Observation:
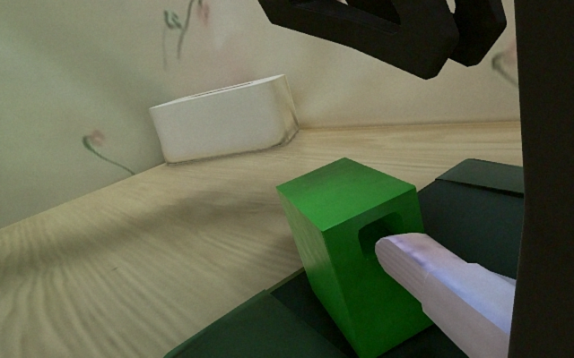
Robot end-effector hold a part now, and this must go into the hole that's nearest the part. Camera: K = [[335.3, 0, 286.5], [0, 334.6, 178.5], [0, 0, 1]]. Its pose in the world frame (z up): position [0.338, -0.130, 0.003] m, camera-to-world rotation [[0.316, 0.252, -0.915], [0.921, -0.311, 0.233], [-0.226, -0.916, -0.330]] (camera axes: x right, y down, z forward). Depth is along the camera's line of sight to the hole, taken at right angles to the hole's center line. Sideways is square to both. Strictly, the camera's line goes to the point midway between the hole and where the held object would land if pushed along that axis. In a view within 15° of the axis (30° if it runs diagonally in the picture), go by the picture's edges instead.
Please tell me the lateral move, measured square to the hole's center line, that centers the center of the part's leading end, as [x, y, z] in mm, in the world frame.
[0.0, -0.4, 0.4]
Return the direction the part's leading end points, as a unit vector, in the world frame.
[-1.00, 0.03, 0.03]
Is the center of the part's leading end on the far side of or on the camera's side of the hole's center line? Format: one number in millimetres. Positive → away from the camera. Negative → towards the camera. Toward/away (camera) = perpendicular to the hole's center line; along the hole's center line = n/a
0.6
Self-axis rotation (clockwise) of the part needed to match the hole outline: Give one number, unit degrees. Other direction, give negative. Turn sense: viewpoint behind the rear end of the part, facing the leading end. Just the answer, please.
-19
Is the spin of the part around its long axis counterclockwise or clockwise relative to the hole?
Clockwise
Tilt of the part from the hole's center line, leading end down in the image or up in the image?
Up
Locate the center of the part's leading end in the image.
(394, 244)
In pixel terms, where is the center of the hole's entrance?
(382, 235)
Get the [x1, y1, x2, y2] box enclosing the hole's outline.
[356, 208, 407, 262]
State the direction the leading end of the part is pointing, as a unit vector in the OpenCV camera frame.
[-0.30, -0.28, 0.91]
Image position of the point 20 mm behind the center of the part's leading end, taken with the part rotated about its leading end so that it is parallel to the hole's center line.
(447, 281)
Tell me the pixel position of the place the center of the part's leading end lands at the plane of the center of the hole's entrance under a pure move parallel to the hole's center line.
(383, 236)
